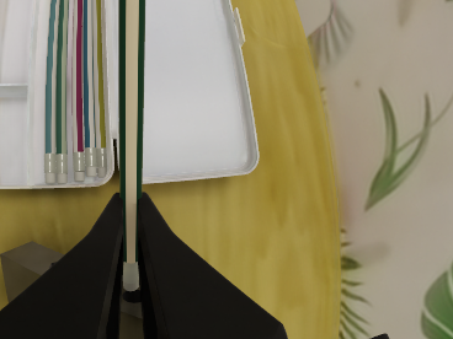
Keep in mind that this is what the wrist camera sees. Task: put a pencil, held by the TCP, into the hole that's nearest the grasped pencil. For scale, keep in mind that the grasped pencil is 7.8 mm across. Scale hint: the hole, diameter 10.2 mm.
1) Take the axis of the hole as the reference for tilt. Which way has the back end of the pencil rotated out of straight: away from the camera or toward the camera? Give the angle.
Toward the camera, 16°
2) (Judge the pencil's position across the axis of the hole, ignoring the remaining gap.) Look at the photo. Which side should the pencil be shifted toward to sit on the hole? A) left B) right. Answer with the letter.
B
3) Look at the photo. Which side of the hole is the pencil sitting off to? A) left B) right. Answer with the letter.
A
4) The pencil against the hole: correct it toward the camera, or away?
toward the camera
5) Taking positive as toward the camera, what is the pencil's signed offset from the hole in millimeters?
-2.7 mm
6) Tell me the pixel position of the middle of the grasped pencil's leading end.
(130, 286)
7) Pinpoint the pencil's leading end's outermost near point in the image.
(130, 292)
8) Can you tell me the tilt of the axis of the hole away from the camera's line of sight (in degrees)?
54
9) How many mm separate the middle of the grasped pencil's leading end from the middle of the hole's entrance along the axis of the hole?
3.2 mm
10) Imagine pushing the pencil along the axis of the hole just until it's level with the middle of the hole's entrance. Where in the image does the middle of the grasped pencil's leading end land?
(130, 292)
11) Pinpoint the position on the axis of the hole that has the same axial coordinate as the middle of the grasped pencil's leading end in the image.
(134, 289)
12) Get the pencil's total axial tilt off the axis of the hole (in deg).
16
